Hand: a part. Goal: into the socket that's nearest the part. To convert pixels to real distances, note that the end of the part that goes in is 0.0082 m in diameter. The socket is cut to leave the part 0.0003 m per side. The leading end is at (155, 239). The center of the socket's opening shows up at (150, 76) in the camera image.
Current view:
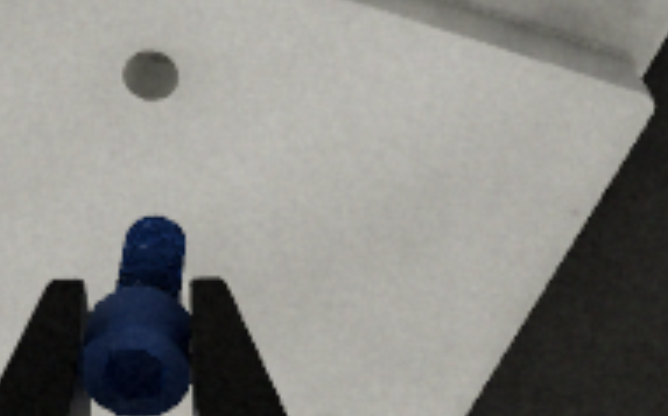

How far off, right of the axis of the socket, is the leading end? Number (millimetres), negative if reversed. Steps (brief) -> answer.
Leading end at (155, 239), socket at (150, 76)
Gap along the axis ≈ 35.7 mm
Pushed straight in, it lands at (178, 110)
Its miss has a component of 34.6 px right
Scale that way ≈ 6.18 px/mm
Offset = 34.6 / 6.18 = 5.6 mm
Answer: 5.6

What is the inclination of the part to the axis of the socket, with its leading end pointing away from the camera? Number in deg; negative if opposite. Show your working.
If it were straight, the part would be seen about 36° from end-on
It's seen about 31° from end-on
Its rear end leans 36 - 31 = 5° towards the camera, so its leading end points away from the camera
Answer: 5

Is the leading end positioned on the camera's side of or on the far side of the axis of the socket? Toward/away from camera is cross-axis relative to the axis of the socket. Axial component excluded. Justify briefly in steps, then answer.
Leading end at (155, 239), socket at (150, 76)
Gap along the axis ≈ 35.7 mm
Pushed straight in, it lands at (178, 110)
Its miss has a component of 28.3 px away from the camera
Scale that way ≈ 5.42 px/mm
Offset = 28.3 / 5.42 = 5.2 mm
Answer: Far side

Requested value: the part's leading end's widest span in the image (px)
61 px

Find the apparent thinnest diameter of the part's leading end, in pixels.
52 px

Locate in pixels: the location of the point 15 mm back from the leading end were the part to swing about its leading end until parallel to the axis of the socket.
(142, 311)

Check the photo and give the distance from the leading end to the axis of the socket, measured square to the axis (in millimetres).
7.7 mm
